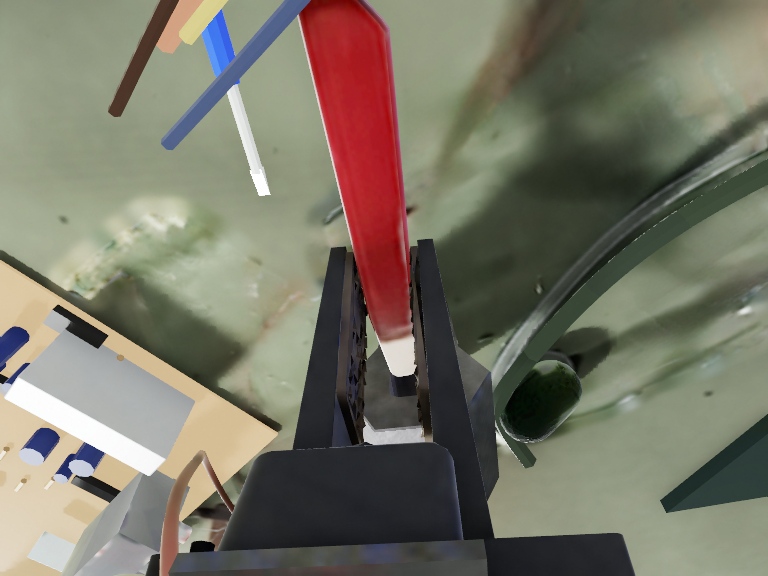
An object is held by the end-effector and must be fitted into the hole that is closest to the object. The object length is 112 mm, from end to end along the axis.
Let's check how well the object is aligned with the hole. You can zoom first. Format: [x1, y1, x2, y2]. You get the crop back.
[330, 210, 610, 490]
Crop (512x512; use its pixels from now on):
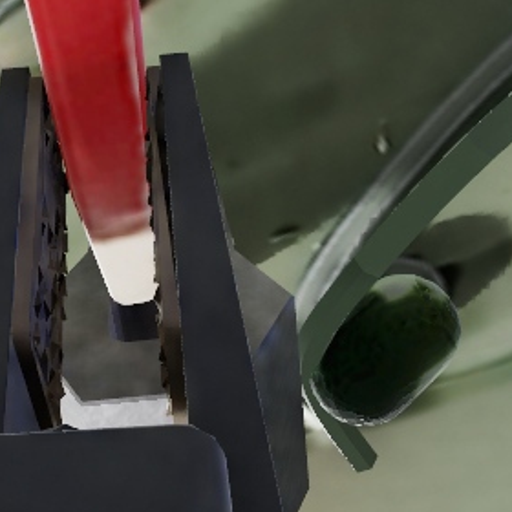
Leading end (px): (136, 284)
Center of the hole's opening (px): (154, 309)
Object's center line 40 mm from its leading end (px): (96, 72)
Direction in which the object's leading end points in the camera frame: [0.17, 0.85, 0.50]
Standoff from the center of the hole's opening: 6.0 mm
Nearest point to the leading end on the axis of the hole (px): (149, 281)
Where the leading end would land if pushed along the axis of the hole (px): (141, 312)
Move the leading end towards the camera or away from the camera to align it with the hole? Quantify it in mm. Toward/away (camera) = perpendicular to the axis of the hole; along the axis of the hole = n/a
Away, 0.3 mm
